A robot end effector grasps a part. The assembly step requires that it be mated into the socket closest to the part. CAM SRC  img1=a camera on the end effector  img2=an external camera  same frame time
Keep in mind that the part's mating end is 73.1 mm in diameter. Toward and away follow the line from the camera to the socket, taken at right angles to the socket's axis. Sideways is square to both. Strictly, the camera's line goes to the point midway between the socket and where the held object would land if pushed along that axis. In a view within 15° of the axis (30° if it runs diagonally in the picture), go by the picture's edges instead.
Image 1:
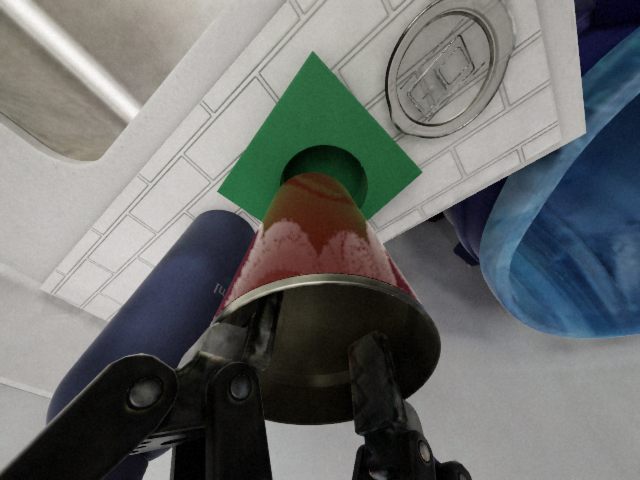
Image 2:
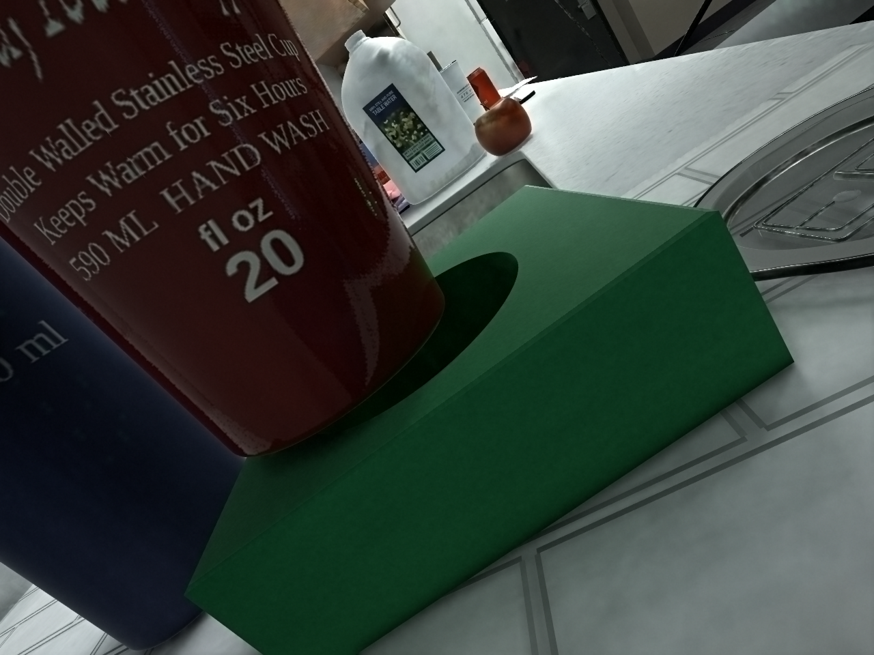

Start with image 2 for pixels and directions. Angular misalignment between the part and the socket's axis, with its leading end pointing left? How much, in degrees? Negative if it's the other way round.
4.7
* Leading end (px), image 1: (312, 211)
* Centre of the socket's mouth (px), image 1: (323, 190)
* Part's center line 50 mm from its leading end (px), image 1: (314, 241)
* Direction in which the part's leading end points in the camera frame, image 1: [-0.05, -0.52, 0.85]
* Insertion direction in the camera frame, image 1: [-0.01, -0.58, 0.82]
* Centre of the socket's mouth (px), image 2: (406, 333)
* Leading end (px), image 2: (342, 367)
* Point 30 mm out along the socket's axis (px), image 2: (337, 251)
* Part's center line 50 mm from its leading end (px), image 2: (222, 212)
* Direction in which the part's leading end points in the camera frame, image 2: [0.53, 0.79, 0.31]
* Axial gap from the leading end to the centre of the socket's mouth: 4.8 mm
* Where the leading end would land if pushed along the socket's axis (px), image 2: (353, 379)
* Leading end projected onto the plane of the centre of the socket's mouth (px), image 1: (312, 208)
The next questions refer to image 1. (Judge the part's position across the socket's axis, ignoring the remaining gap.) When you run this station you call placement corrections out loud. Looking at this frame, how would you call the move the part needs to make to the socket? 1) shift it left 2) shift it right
2
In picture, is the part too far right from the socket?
No
